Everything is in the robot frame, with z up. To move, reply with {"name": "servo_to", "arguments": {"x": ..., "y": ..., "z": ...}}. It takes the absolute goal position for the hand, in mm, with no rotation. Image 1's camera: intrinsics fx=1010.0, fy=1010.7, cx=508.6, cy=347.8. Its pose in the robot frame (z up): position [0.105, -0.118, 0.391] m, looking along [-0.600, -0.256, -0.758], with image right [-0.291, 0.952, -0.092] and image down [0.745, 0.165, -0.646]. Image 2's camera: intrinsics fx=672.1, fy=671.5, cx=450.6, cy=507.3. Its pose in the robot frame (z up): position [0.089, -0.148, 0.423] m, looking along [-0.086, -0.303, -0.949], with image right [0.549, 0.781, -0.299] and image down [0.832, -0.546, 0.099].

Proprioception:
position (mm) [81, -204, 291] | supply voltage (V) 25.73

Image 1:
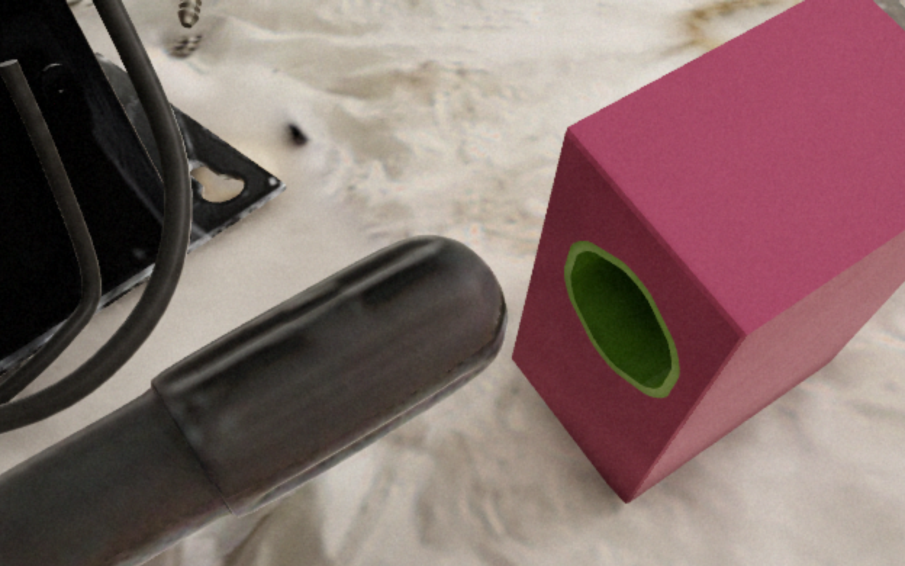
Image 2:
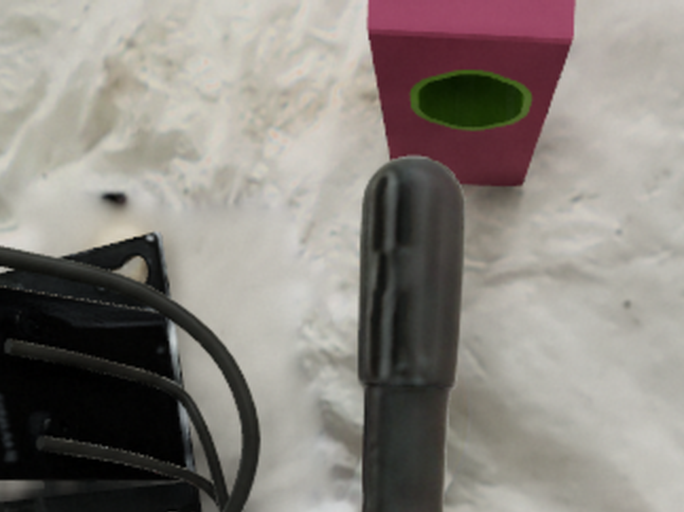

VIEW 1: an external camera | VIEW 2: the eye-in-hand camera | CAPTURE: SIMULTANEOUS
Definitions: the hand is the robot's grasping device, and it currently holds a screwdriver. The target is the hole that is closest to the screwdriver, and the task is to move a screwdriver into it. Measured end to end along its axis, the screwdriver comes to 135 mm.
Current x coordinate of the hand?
81 mm

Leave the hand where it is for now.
{"name": "servo_to", "arguments": {"x": 81, "y": -204, "z": 291}}

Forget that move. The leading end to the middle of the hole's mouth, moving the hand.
{"name": "servo_to", "arguments": {"x": 71, "y": -189, "z": 276}}
